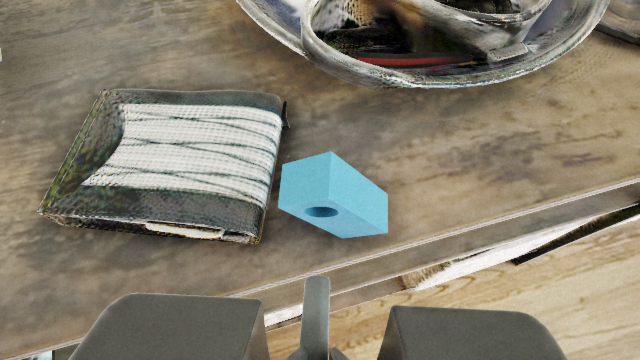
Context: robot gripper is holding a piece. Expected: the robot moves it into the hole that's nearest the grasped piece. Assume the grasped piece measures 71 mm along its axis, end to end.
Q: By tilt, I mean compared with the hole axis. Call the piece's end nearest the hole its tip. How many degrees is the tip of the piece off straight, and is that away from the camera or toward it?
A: 9.7°, away from the camera

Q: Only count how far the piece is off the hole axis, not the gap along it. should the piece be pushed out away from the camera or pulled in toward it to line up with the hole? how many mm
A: pulled in toward the camera, 6.7 mm

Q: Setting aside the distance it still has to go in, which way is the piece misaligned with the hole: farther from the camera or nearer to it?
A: Farther
